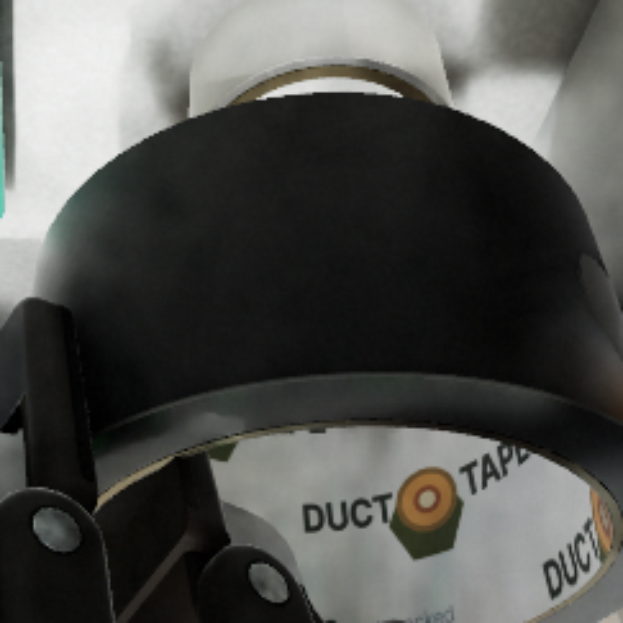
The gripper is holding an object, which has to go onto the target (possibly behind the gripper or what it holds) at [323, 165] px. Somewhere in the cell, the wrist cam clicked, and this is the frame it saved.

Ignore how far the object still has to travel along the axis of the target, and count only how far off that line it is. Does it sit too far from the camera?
Yes.

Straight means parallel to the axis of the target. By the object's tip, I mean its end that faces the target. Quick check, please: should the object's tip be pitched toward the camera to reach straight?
Yes

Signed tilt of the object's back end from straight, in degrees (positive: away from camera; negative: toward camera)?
-1.7°

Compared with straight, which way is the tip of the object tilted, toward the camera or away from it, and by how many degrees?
Away from the camera, 1.7°

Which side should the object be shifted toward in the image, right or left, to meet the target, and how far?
Right, 4.8 mm

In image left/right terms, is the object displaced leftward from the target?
Yes
